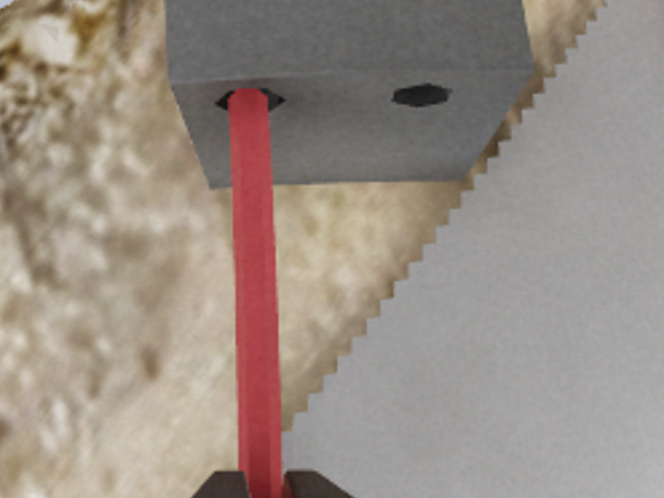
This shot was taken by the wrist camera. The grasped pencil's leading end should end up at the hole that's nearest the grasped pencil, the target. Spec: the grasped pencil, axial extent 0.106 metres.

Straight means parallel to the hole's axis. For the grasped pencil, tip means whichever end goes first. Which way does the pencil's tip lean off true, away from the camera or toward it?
Away

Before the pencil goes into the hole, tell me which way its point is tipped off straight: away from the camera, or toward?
Away

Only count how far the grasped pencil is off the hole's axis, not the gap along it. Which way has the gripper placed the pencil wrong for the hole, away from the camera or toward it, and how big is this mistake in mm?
Toward the camera, 3 mm.

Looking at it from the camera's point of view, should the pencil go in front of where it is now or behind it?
behind
